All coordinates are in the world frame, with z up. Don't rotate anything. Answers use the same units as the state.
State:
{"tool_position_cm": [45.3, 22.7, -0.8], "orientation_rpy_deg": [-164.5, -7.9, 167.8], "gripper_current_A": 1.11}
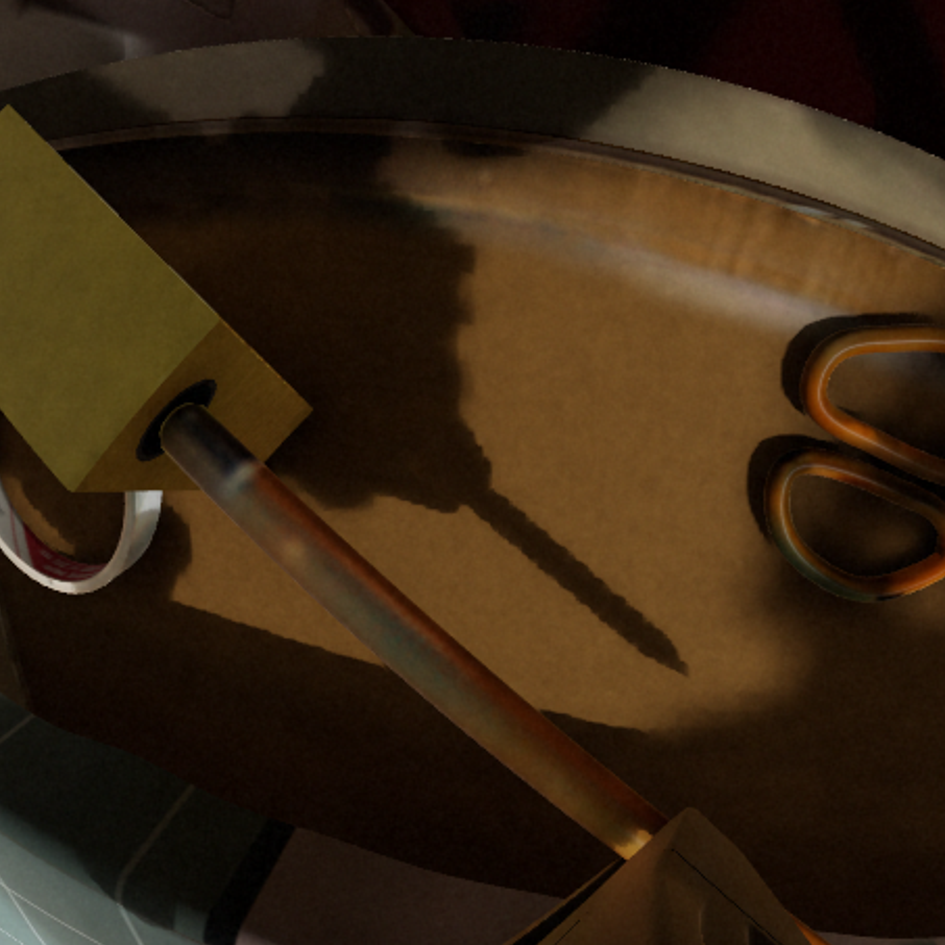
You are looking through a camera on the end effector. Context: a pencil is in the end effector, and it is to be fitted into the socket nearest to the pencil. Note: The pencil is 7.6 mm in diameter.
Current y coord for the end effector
22.7 cm
